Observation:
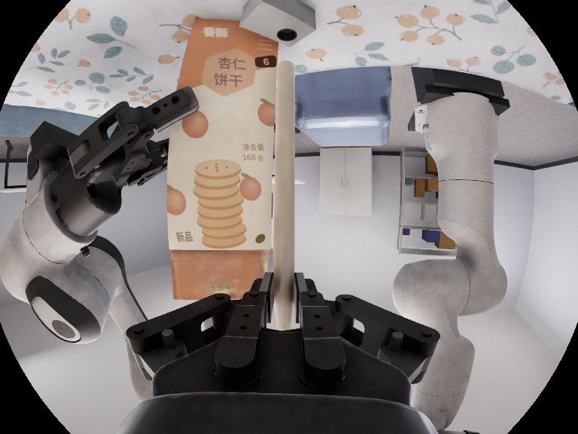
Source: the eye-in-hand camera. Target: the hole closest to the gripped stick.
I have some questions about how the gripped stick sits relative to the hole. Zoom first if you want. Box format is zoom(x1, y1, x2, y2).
zoom(230, 10, 340, 120)
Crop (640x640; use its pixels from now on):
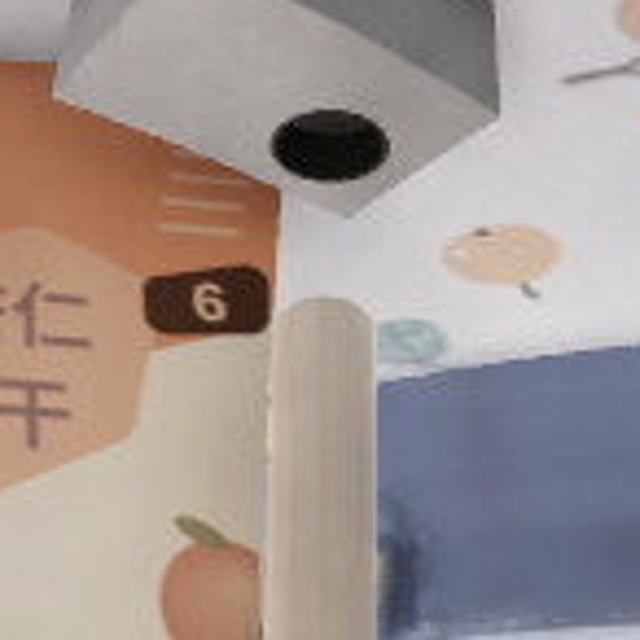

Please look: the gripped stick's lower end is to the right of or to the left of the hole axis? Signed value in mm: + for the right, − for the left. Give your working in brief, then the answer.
Leading end at [325, 314], hole at [329, 147]
Gap along the axis ≈ 34.7 mm
Pushed straight in, it lands at [331, 161]
Its miss has a component of 1.7 px to the right
Scale that way ≈ 6.21 px/mm
Offset = 1.7 / 6.21 = 0.3 mm
Final answer: 0.3

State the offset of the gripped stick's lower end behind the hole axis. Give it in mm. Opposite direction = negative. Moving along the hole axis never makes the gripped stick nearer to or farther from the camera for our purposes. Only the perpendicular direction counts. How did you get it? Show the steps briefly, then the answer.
Leading end at [325, 314], hole at [329, 147]
Gap along the axis ≈ 34.7 mm
Pushed straight in, it lands at [331, 161]
Its miss has a component of 14.2 px away from the viewer
Scale that way ≈ 3.79 px/mm
Offset = 14.2 / 3.79 = 3.7 mm
Final answer: 3.7

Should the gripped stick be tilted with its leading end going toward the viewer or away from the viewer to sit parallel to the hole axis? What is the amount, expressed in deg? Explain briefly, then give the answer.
If it were straight, the gripped stick would be seen about 54° from end-on
It's seen about 48° from end-on
Its back end leans 54 - 48 = 6° toward the viewer, so its leading end points away from the viewer
Final answer: toward, 6°
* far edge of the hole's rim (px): [328, 180]
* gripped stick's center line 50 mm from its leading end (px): [320, 577]
